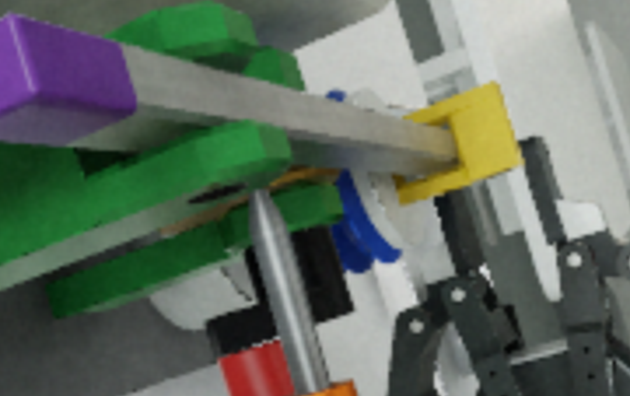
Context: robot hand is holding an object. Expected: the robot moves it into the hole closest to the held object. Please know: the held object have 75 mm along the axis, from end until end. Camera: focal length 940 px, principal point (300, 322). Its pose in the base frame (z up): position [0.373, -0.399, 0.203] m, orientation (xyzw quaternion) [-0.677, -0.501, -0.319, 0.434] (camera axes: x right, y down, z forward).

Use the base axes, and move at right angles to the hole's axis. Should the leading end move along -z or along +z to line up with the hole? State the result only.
-z

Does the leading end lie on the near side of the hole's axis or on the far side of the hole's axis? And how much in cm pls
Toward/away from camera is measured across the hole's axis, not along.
Can't tell exactly from this view: probably between 0.8 cm to the near side and 0.7 cm to the far side. I'd look again from closer, or from another side.

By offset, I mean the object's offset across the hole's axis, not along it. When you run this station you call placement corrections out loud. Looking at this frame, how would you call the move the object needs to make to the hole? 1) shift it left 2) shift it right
1

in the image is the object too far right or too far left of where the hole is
too far right

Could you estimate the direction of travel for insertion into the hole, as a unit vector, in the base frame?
[-1.00, 0.00, 0.00]

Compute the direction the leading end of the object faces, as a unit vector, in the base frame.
[-1.00, 0.00, 0.02]

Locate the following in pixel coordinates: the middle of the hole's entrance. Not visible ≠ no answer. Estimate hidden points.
(218, 193)

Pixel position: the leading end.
(257, 191)

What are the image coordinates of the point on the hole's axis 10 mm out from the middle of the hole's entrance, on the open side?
(236, 254)

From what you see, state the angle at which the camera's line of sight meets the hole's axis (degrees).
81°

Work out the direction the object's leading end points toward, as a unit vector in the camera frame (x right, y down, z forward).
[-0.27, -0.96, -0.01]

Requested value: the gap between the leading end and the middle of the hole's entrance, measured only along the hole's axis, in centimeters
0.1 cm

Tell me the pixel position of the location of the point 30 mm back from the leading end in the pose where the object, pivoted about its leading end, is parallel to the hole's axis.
(312, 371)

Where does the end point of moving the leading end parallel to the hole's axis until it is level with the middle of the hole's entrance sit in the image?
(255, 184)
